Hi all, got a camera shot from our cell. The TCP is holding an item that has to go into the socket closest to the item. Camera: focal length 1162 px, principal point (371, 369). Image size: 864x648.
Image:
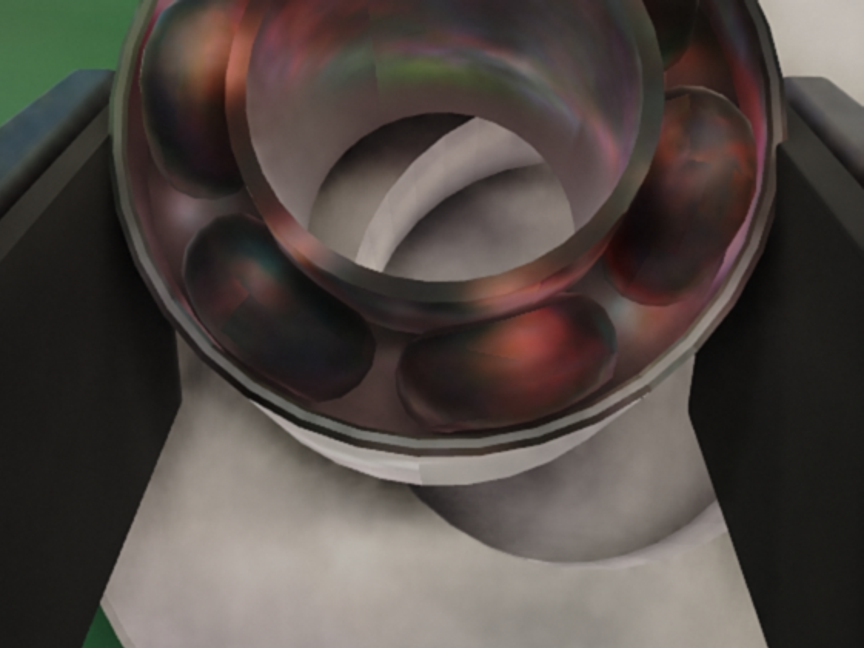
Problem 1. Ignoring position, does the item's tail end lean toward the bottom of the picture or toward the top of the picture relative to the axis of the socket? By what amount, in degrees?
1 degree up

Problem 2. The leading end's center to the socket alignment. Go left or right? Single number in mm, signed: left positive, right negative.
-13.9

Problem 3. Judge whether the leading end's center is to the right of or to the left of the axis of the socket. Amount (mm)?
13.9 mm left

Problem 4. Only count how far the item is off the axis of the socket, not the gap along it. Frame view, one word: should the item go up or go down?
down
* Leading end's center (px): (440, 244)
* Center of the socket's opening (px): (587, 323)
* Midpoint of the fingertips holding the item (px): (439, 255)
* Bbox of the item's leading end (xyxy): [201, 17, 684, 485]
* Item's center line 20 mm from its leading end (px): (441, 175)
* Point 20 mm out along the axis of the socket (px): (620, 277)

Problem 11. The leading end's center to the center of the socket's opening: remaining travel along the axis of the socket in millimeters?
Can't tell exactly when looking along the axis: probably 0 to 7 mm. A side view would settle it.
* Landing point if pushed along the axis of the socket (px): (440, 251)
